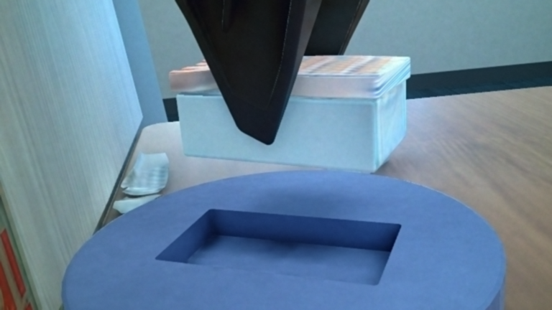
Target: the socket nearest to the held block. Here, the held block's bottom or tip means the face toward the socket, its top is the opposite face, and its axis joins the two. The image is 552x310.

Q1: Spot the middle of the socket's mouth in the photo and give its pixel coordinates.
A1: [280, 241]
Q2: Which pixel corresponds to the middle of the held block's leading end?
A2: [295, 147]
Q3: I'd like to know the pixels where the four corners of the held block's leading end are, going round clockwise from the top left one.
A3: [182, 157], [234, 126], [407, 137], [376, 174]
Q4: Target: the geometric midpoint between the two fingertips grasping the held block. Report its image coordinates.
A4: [278, 120]
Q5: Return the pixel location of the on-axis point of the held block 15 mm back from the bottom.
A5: [292, 104]
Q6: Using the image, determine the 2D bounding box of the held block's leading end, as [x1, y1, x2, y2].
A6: [182, 126, 407, 174]
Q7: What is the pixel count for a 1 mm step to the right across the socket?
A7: 3.1
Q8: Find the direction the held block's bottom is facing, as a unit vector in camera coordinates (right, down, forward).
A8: [0.07, 0.95, 0.32]
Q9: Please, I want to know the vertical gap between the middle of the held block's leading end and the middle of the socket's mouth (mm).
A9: 25.0 mm
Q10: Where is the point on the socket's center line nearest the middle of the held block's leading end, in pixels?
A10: [274, 168]
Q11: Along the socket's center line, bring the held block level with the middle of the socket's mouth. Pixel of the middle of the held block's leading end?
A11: [300, 214]
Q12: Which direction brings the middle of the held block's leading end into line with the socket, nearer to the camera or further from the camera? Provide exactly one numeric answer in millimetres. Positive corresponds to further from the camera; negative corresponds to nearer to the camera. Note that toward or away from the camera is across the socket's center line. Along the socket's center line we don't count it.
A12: -19.8
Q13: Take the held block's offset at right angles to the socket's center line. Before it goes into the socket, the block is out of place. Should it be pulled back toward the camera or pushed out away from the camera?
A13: Pulled back
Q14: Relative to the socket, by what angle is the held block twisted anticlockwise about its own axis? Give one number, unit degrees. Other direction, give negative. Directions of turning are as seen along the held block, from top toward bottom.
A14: -5
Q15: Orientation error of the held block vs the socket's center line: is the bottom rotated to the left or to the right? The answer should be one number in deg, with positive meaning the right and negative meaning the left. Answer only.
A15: 0
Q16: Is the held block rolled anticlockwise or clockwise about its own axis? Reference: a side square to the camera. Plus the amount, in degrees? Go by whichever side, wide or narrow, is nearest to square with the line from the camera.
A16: clockwise, 25°
